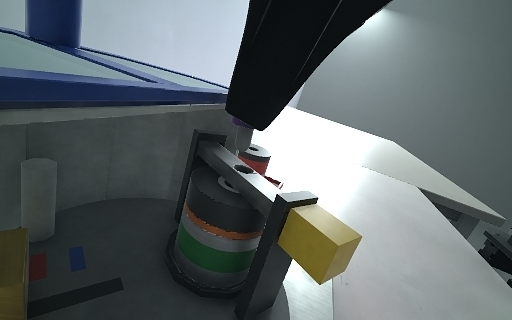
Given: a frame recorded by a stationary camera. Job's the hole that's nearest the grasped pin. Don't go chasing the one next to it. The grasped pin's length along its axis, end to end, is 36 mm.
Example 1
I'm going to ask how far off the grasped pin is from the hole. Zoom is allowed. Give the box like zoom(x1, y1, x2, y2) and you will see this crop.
zoom(180, 110, 280, 210)
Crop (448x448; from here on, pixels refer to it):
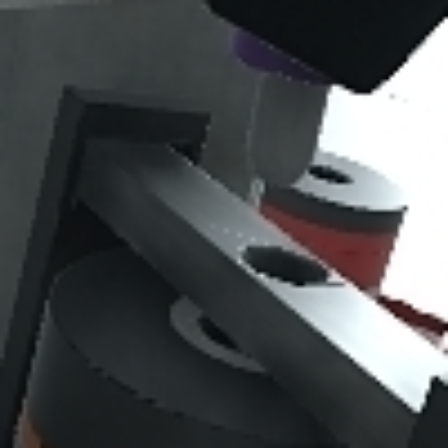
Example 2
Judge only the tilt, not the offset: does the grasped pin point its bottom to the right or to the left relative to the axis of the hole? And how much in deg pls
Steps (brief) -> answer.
Bottom at (274, 179)
10 mm back along its center line: (291, 100)
If it were straight, that would be at (296, 102)
The difference has a component of 5.7 px to the left
At about 8.38 px/mm, that's 5.7 / 8.38 = 0.7 mm
Its rear end leans asin(0.7 / 10) = 4° that way, so its bottom points to the right
=> Right, 4°
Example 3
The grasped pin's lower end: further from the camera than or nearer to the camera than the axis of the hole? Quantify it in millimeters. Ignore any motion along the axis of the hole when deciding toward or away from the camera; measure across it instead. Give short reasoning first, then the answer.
Bottom at (274, 179), hole at (284, 265)
Gap along the axis ≈ 10.3 mm
Pushed straight in, it lands at (252, 255)
Its miss has a component of 0.4 px further from the camera
Scale that way ≈ 2.82 px/mm
Offset = 0.4 / 2.82 = 0.1 mm
=> Further, 0.1 mm
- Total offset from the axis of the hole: 4.3 mm
